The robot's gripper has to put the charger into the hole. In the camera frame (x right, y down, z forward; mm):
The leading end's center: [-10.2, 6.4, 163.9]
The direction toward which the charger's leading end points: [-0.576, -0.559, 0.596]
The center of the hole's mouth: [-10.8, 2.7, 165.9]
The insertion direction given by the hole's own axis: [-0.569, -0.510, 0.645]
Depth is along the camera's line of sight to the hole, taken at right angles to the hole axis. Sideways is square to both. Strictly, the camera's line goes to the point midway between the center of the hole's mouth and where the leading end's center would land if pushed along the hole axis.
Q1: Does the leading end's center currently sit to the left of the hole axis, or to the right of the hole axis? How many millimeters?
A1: 2.3 mm left
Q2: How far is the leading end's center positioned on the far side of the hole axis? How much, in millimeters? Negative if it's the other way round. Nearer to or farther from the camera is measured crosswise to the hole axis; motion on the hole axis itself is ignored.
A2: 0.5
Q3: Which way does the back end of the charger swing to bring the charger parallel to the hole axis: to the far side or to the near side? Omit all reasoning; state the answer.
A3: Near side
